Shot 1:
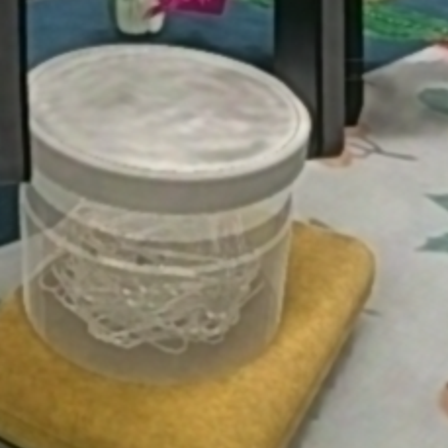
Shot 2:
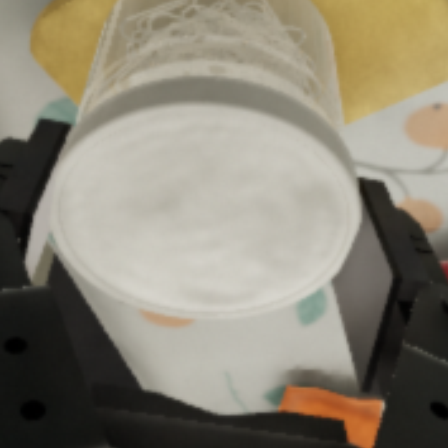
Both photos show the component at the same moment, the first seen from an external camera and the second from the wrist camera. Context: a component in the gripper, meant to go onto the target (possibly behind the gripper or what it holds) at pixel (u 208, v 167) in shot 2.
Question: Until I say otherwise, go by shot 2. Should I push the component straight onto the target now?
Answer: Yes. It's lined up and straight, so push it straight on.
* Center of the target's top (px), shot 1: (159,164)
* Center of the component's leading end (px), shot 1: (161,135)
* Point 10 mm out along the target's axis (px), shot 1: (162,121)
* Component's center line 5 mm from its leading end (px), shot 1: (162,113)
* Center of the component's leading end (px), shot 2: (207,192)
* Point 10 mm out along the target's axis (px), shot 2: (205,205)
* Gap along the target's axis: 7 mm
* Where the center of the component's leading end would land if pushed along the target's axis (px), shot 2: (209,166)
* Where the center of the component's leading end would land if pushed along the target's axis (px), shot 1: (159,163)
